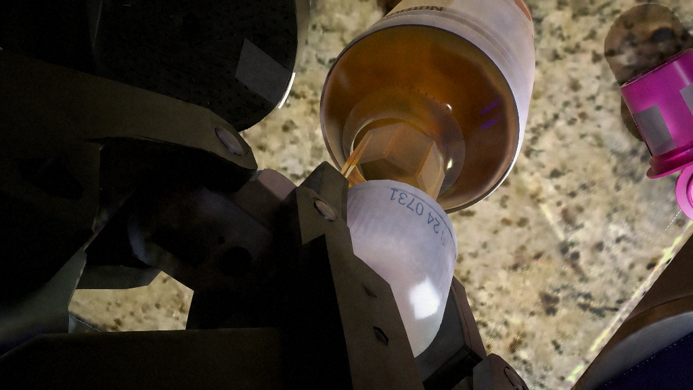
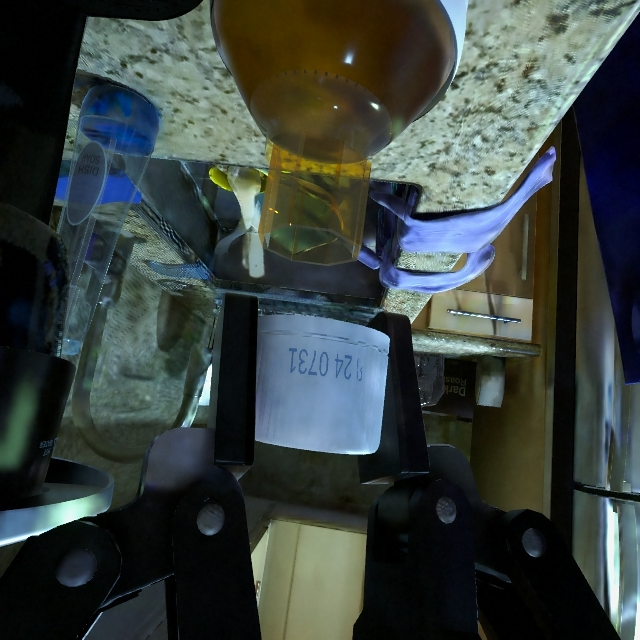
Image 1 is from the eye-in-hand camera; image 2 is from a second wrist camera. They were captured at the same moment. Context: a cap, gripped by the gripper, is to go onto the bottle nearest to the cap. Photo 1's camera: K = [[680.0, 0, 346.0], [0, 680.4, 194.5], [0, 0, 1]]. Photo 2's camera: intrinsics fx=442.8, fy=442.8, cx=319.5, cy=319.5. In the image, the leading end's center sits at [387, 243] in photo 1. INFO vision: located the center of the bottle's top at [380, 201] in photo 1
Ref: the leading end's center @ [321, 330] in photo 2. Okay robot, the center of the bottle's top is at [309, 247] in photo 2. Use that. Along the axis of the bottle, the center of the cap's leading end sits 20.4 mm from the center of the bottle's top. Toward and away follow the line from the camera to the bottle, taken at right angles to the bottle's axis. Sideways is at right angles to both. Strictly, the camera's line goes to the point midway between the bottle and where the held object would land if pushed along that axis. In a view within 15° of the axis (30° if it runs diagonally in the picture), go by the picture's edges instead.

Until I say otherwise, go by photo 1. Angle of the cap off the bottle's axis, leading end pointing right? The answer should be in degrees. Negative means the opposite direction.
-1
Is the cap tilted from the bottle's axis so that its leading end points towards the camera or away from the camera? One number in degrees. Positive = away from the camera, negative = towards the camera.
-1
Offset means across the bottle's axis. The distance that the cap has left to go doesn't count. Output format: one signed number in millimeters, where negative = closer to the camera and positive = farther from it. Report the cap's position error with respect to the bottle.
-3
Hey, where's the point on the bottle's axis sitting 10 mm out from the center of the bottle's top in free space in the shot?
[370, 219]
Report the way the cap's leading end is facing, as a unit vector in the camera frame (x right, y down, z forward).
[0.27, -0.43, 0.86]
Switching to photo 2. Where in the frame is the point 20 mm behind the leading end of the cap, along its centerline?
[309, 421]
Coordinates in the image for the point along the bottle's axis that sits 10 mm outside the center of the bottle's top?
[303, 286]
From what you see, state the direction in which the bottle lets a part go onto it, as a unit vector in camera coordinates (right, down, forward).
[0.14, -0.97, 0.21]
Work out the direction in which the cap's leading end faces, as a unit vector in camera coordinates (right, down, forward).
[0.13, -0.97, 0.20]
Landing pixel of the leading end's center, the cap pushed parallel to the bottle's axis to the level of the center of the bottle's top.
[333, 246]
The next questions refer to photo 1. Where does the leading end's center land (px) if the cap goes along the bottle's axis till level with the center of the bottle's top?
[405, 203]
